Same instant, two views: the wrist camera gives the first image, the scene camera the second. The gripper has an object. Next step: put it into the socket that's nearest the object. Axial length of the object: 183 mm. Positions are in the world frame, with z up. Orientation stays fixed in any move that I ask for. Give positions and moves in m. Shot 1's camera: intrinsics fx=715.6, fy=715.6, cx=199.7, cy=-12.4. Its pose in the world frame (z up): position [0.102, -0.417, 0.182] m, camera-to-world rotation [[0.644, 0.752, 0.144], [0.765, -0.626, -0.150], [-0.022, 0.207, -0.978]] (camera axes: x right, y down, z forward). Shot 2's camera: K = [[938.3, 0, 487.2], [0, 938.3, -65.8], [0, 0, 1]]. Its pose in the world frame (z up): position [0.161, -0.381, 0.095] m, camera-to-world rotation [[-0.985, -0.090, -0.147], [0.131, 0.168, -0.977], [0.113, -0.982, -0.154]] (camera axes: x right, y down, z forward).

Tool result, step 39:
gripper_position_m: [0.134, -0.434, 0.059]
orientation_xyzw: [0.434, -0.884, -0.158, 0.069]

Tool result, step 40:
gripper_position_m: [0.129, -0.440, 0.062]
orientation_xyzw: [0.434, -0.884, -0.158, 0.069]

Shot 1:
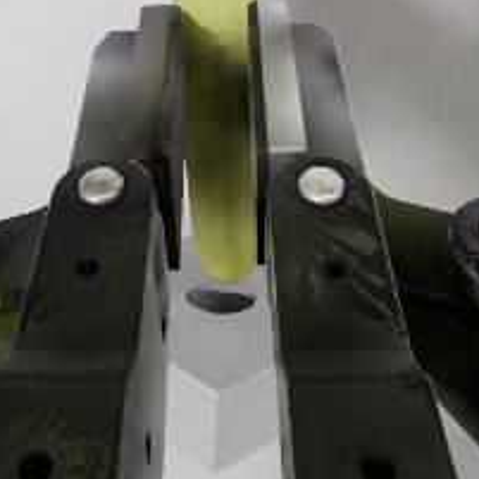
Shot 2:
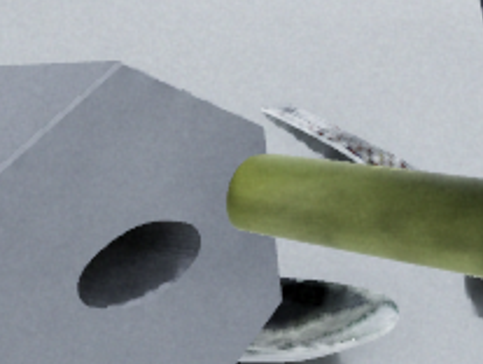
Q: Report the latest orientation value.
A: [0.434, -0.884, -0.158, 0.069]

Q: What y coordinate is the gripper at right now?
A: -0.440

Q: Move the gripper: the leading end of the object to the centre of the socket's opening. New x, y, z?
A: [0.141, -0.452, 0.047]

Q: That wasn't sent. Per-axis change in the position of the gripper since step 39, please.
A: [-0.005, -0.006, 0.003]

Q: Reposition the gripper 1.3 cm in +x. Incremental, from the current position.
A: [0.013, 0.000, 0.000]
